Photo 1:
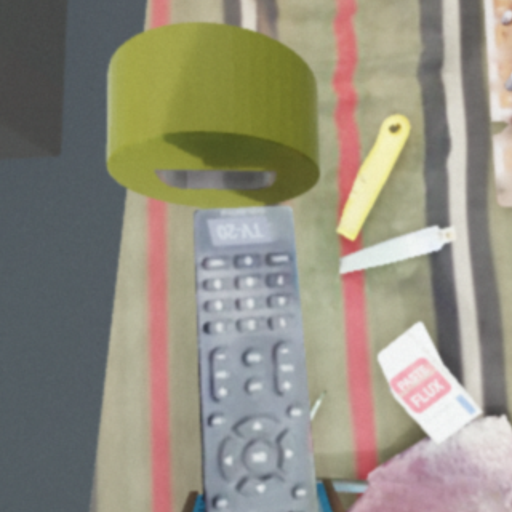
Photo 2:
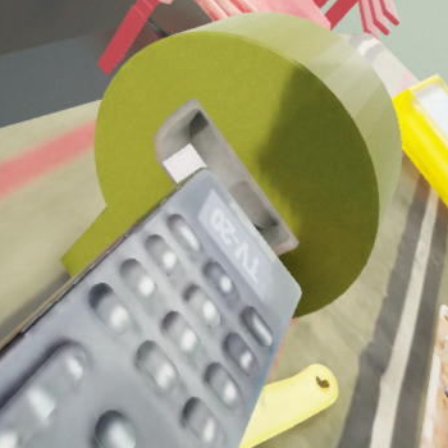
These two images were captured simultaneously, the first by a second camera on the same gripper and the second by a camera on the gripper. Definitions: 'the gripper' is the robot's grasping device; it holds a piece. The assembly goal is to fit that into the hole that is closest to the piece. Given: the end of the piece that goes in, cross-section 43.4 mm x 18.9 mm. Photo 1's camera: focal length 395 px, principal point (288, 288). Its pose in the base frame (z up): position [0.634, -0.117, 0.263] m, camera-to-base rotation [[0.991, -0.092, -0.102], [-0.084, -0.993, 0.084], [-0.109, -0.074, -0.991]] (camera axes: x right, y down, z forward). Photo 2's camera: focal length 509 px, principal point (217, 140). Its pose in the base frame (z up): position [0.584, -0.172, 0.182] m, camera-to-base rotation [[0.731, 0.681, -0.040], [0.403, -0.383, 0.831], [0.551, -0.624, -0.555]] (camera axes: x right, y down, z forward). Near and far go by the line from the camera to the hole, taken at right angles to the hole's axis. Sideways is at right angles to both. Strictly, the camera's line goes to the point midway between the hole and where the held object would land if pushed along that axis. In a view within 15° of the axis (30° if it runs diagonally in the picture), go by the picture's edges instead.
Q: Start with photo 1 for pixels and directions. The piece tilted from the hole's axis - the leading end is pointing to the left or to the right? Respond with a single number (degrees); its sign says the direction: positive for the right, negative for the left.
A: -3
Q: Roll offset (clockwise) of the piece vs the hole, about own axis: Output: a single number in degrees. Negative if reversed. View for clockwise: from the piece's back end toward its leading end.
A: 0
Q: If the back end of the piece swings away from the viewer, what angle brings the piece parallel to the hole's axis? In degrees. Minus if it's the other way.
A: 3
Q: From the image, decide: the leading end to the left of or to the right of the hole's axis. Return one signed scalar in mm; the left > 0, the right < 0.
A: -11.4
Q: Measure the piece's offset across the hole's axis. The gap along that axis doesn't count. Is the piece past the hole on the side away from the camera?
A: No
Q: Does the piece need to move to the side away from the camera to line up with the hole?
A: Yes
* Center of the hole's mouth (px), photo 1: (218, 180)
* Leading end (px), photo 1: (243, 213)
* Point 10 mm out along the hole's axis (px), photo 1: (218, 201)
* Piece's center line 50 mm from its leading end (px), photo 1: (250, 323)
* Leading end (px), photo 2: (230, 241)
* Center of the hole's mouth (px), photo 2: (217, 189)
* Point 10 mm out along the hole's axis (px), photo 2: (202, 203)
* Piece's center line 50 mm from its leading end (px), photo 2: (131, 381)
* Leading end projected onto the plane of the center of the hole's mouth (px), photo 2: (255, 211)
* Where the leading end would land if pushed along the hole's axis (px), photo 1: (242, 175)
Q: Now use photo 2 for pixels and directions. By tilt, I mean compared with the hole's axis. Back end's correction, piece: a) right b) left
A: b
